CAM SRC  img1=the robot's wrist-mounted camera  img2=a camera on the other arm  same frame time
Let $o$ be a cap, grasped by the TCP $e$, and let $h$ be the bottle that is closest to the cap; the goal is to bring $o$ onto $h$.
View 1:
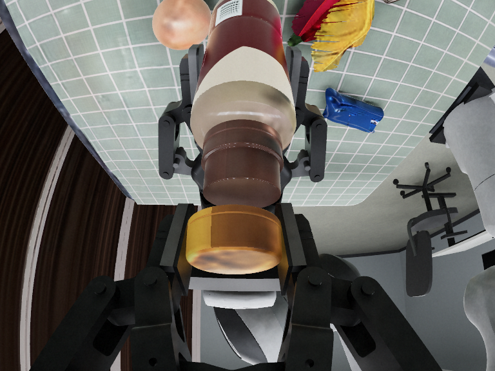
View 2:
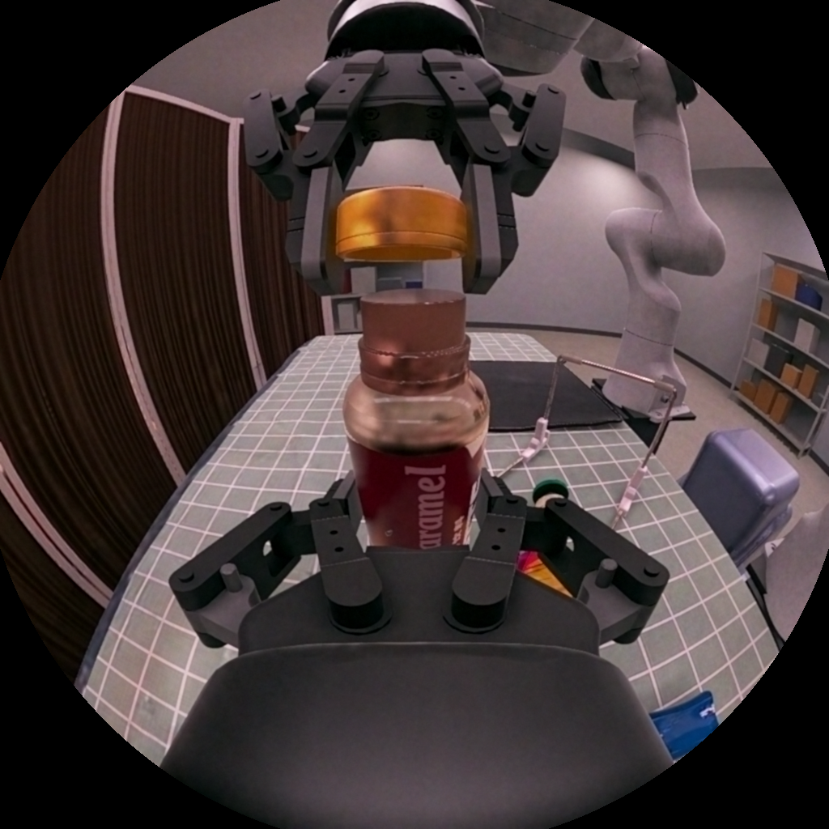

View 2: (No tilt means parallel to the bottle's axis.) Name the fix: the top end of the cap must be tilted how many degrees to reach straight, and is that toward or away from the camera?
8 degrees toward the camera
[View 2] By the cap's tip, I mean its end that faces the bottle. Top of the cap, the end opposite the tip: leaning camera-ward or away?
Away
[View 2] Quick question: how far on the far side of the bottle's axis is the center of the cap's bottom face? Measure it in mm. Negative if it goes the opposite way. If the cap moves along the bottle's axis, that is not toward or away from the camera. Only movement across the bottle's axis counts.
-2.7
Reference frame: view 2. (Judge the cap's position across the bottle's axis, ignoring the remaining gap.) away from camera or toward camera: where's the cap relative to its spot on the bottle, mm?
toward camera, 2.7 mm
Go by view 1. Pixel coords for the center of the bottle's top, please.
(241, 196)
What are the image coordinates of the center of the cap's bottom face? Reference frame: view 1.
(234, 227)
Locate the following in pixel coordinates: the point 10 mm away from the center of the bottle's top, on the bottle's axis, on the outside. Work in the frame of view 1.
(241, 218)
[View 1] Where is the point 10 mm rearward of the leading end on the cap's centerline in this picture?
(233, 248)
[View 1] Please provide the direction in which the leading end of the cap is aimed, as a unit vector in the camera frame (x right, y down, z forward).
[-0.02, -0.83, 0.56]
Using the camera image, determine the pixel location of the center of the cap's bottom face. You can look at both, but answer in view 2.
(401, 254)
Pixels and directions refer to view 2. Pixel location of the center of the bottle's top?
(413, 294)
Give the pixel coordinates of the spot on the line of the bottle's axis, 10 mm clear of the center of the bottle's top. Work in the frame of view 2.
(412, 264)
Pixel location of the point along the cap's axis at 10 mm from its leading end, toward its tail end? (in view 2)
(401, 224)
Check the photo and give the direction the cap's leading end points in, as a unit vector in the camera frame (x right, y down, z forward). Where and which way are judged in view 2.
[0.00, 0.92, 0.39]
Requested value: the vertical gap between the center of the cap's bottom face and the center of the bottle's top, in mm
13.2
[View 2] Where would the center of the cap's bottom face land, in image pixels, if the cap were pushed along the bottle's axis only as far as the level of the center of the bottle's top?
(402, 295)
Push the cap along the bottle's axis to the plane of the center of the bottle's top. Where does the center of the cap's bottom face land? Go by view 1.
(234, 199)
